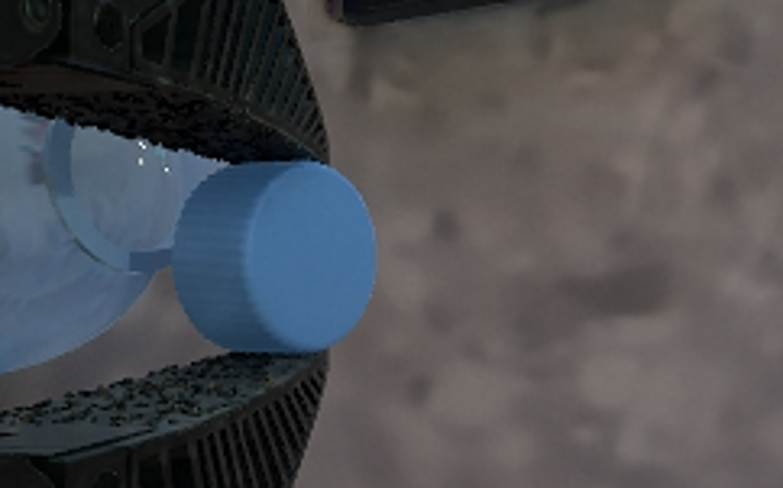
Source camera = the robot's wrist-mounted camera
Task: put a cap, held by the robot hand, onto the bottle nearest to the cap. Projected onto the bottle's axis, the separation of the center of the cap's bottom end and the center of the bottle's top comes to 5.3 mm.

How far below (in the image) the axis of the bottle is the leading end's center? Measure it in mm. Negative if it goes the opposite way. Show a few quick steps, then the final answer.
Leading end at x=247, y=257, bottle at x=188, y=165
Gap along the axis ≈ 5.3 mm
Pushed straight on, it lands at x=220, y=261
Its miss has a component of 99.3 px toward the bottom of the picture
Scale that way ≈ 6.26 px/mm
Offset = 99.3 / 6.26 = 15.9 mm
Final answer: 15.9

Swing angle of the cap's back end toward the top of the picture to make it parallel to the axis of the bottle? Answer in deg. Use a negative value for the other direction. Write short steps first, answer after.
Leading end at x=247, y=257
10 mm back along its center line: x=297, y=257
If it were straight, that would be at x=301, y=251
The difference has a component of 5.3 px toward the bottom of the picture
At about 6.31 px/mm, that's 5.3 / 6.31 = 0.8 mm
Its back end leans asin(0.8 / 10) = 5° that way, so its leading end points toward the top of the picture
Final answer: 5

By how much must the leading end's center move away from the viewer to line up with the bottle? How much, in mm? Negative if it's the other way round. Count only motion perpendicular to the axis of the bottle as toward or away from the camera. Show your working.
Leading end at x=247, y=257, bottle at x=188, y=165
Gap along the axis ≈ 5.3 mm
Pushed straight on, it lands at x=220, y=261
Its miss has a component of 15.2 px away from the viewer
Scale that way ≈ 4.46 px/mm
Offset = 15.2 / 4.46 = 3.4 mm
Final answer: -3.4

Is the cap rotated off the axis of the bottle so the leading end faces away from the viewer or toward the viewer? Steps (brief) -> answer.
If it were straight, the cap would be seen about 51° from end-on
It's seen about 46° from end-on
Its back end leans 51 - 46 = 5° toward the viewer, so its leading end points away from the viewer
Final answer: Away
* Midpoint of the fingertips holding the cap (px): x=294, y=257
